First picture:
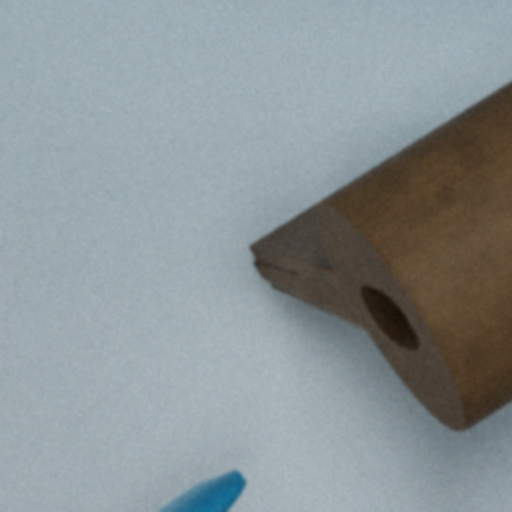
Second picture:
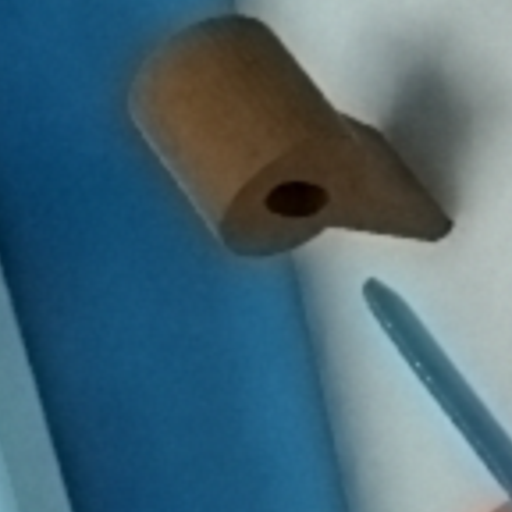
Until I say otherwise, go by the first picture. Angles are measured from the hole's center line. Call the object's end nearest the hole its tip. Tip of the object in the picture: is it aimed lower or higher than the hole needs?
higher
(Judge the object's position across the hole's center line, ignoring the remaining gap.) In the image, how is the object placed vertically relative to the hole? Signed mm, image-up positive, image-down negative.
-6.4 mm
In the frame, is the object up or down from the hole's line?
It's down from the line in the frame.
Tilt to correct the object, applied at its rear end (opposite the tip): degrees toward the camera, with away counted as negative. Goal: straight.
-3.8°
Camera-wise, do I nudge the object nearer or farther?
farther
